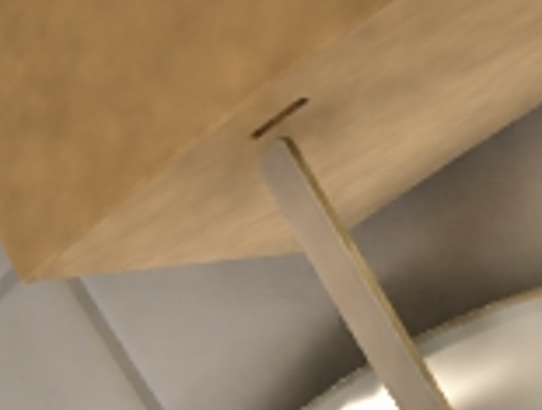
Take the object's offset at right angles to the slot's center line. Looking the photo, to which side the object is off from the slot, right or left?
Left
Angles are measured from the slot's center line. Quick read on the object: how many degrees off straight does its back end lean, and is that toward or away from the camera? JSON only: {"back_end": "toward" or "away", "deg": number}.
{"back_end": "toward", "deg": 6}
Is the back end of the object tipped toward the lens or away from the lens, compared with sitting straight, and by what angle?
Toward the lens, 6°
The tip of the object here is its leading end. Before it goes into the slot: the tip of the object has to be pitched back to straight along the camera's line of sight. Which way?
Toward the lens
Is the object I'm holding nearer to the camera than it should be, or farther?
It's farther than it should be.
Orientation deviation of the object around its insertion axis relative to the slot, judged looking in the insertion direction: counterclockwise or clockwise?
counterclockwise
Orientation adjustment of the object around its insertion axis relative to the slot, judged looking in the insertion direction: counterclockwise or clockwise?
clockwise
